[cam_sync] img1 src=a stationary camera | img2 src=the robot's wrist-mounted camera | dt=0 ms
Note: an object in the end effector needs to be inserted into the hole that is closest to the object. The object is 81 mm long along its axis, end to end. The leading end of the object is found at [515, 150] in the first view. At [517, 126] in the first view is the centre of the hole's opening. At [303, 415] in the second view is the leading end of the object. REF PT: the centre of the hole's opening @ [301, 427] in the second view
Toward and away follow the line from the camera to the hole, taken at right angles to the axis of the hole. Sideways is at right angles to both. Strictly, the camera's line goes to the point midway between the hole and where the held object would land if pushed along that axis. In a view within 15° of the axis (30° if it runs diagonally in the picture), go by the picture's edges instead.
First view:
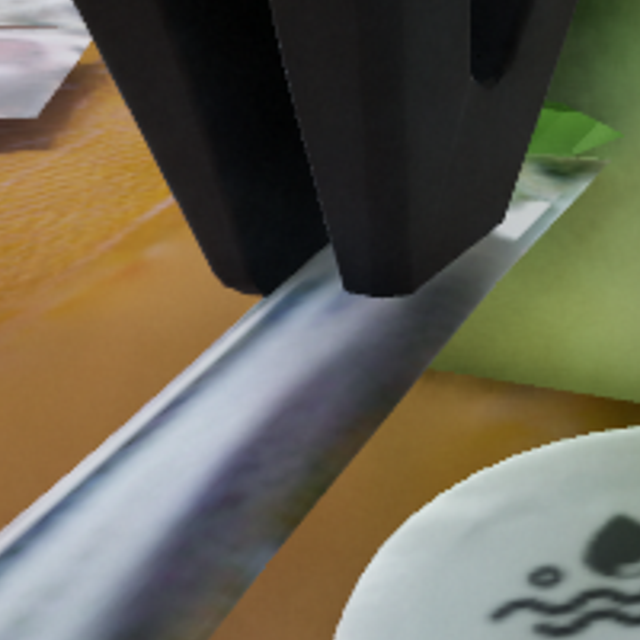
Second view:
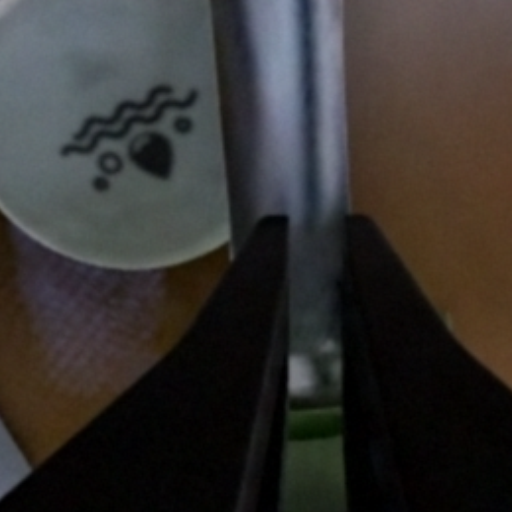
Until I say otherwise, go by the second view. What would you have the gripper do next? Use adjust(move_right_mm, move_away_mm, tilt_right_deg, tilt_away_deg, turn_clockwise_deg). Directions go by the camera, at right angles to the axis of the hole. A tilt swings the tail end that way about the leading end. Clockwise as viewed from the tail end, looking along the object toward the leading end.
adjust(-0.4, -2.1, 0, 0, 0)
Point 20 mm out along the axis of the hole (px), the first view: [414, 225]
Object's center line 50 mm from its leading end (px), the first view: [162, 512]
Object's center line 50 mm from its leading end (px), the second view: [279, 36]
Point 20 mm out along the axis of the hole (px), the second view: [293, 294]
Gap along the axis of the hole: 0.2 mm
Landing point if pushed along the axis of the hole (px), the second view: [303, 416]
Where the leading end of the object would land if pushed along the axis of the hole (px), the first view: [515, 149]
